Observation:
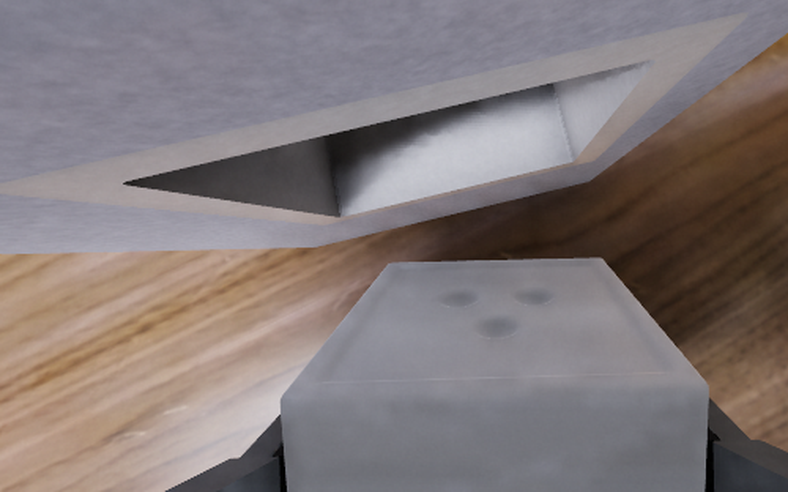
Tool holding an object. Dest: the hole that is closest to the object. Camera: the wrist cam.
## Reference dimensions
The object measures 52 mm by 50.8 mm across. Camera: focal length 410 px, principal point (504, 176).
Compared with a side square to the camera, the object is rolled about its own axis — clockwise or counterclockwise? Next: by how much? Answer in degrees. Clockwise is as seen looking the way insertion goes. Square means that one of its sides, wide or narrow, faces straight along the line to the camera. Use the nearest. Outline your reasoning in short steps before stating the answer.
Across its leading end, its midline runs from (351, 306) to (639, 298)
Square to the camera, that would run from (350, 306) to (638, 298)
So it's rolled about 0°
Final answer: 0 degrees
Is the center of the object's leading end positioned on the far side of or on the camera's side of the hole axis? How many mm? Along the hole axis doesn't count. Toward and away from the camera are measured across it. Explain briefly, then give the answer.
Leading end at (496, 302), hole at (438, 168)
Gap along the axis ≈ 24.7 mm
Pushed straight in, it lands at (466, 171)
Its miss has a component of 9.3 px away from the camera
Scale that way ≈ 1.12 px/mm
Offset = 9.3 / 1.12 = 8.3 mm
Final answer: Far side, 8.3 mm
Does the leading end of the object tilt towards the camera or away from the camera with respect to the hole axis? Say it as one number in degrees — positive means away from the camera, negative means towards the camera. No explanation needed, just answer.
-17
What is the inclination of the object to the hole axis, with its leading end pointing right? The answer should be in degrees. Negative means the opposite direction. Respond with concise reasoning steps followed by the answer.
Leading end at (496, 302)
30 mm back along its center line: (499, 455)
If it were straight, that would be at (536, 481)
The difference has a component of 31.5 px left
At about 5.66 px/mm, that's 31.5 / 5.66 = 5.6 mm
Its tail end leans asin(5.6 / 30) = 11° that way, so its leading end points right
Final answer: +11
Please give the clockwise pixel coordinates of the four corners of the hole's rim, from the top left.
(116, 183), (658, 58), (573, 161), (339, 217)
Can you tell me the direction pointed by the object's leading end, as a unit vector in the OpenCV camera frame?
[-0.02, -0.99, -0.11]
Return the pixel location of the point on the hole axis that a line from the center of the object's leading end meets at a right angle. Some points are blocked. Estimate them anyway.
(470, 316)
